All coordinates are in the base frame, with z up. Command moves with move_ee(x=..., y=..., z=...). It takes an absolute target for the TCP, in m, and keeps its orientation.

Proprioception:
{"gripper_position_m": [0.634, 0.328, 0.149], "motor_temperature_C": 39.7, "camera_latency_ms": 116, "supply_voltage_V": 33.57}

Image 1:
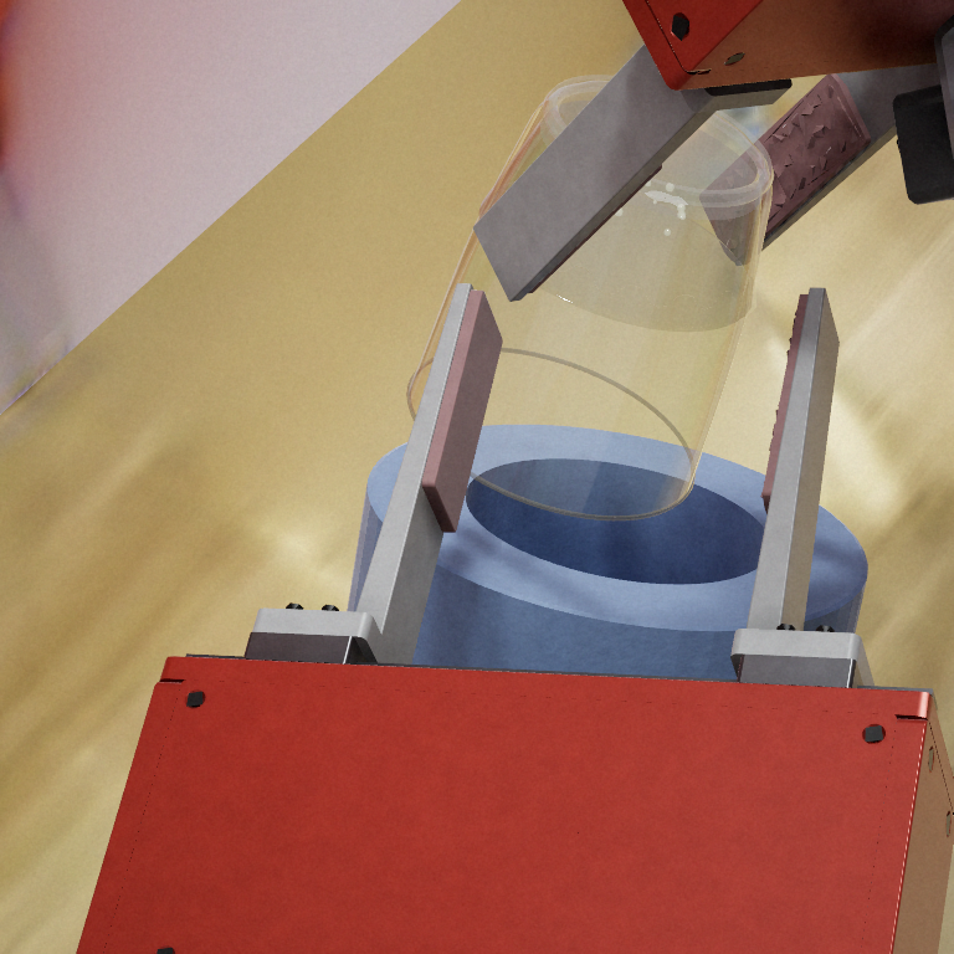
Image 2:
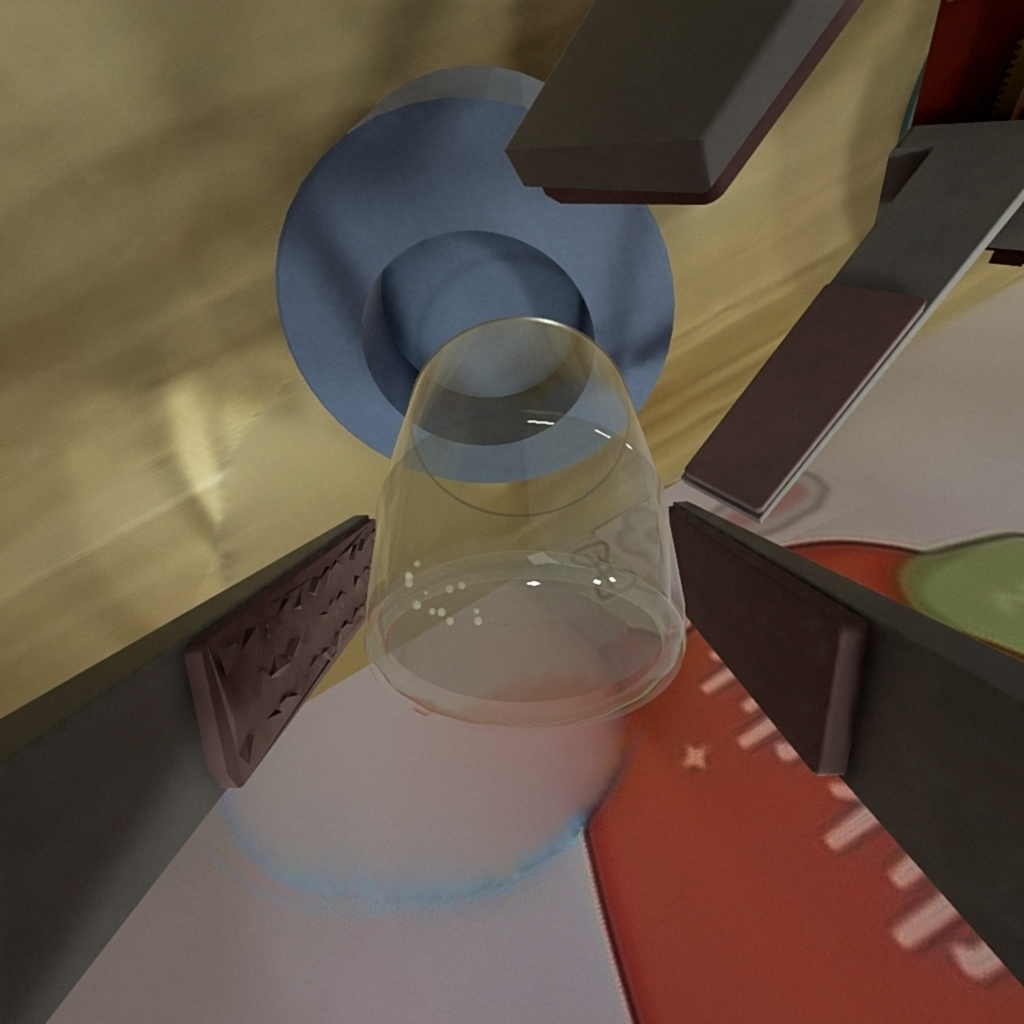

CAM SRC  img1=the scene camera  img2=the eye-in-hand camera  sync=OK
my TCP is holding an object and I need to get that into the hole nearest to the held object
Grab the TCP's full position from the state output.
[0.634, 0.328, 0.149]
